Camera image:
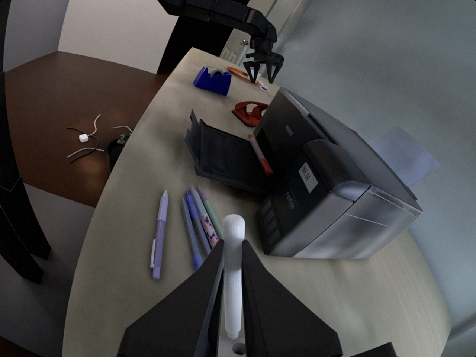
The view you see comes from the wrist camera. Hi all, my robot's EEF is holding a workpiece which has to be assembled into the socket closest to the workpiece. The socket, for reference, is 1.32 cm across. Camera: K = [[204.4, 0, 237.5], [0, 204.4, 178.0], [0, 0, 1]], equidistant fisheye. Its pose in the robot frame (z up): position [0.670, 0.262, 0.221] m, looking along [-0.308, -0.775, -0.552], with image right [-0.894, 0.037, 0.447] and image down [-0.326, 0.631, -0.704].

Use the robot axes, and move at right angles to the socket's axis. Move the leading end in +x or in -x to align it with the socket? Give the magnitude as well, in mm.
-x, 3.2 mm

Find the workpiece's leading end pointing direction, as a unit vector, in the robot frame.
[-0.38, 0.42, -0.83]

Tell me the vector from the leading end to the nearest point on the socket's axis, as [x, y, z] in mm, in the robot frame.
[-3.2, 8.9, 6.4]

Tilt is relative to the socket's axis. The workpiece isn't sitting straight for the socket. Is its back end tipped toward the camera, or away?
Toward

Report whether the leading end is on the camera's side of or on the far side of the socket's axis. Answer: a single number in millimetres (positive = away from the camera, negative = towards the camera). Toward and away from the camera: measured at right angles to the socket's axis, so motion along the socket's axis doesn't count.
8.7

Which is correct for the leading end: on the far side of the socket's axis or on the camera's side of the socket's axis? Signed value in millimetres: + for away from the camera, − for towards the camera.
8.7

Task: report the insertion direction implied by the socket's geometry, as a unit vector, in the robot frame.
[-0.27, 0.50, -0.82]

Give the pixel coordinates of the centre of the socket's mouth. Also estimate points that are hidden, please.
[240, 348]

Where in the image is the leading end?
[233, 338]

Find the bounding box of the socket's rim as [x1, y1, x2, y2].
[231, 342, 248, 355]

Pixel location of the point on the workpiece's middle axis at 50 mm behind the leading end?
[233, 303]

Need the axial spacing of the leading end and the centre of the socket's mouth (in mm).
1.4 mm

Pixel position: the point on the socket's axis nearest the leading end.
[240, 347]

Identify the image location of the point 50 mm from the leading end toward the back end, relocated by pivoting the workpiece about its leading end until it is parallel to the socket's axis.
[239, 299]
